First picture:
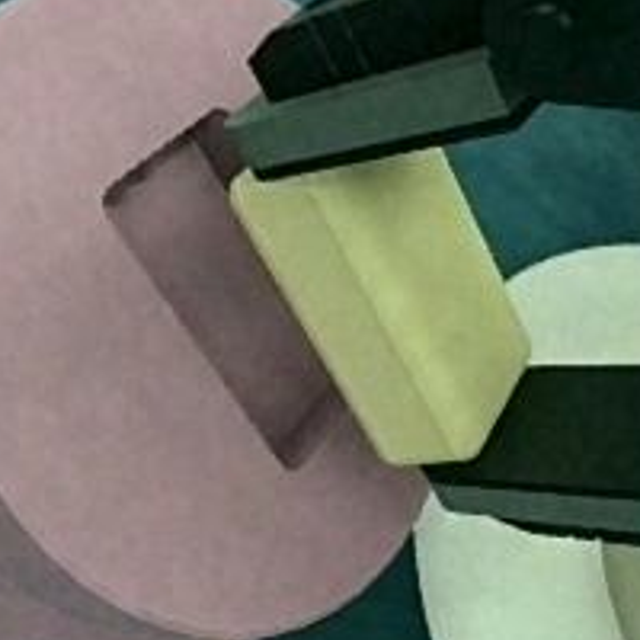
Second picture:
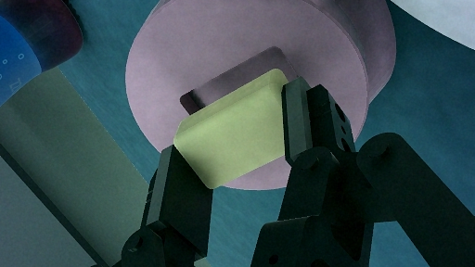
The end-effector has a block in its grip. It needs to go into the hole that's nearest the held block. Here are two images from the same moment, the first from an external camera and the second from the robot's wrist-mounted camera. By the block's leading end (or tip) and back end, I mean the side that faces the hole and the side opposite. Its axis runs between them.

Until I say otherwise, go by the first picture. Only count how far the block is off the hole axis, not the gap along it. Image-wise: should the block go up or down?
Up
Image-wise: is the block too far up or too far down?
Too far down
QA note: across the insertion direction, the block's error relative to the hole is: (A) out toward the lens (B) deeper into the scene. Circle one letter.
B
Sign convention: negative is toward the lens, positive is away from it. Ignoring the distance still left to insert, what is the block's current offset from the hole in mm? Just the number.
1.1
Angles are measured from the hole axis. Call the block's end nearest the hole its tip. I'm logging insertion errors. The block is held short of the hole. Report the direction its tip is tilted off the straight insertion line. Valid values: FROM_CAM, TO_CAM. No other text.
TO_CAM
